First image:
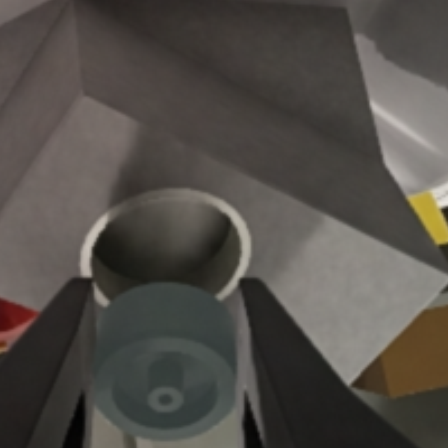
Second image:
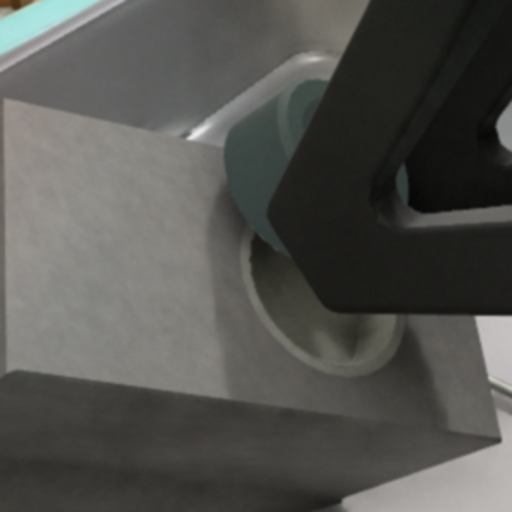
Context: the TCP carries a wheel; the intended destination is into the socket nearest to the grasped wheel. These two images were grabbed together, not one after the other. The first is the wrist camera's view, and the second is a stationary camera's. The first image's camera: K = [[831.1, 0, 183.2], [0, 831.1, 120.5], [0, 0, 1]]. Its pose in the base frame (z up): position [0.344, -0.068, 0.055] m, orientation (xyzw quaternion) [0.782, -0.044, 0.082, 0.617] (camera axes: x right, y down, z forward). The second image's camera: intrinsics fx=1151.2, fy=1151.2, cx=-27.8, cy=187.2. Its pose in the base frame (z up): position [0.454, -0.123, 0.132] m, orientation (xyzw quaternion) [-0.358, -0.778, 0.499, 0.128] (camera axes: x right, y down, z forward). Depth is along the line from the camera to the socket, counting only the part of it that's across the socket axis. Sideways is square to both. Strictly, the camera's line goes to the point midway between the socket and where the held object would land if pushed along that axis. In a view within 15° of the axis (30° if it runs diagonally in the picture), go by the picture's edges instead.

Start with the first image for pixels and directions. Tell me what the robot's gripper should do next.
Tilt the wheel's back end 8° to the right and 4° away from the viewer, pivoting on its leading end. Move the wheel 2.2 mm to the right and 12.1 mm toward the viewer. Then push it straight in.
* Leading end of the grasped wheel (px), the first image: (166, 334)
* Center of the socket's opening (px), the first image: (166, 258)
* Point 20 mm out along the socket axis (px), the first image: (188, 364)
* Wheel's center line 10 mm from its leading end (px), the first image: (165, 385)
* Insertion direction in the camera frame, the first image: [-0.15, -0.51, 0.85]
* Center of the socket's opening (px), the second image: (324, 282)
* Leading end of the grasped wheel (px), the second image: (284, 190)
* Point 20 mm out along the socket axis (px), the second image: (435, 215)
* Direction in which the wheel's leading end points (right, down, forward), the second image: [-0.50, 0.44, 0.74]
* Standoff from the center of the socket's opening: 2.7 mm
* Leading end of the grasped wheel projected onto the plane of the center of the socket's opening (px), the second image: (271, 199)
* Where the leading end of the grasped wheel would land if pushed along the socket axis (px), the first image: (163, 321)
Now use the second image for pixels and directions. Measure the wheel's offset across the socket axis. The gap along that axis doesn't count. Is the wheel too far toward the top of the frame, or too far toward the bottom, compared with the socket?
Too far toward the top
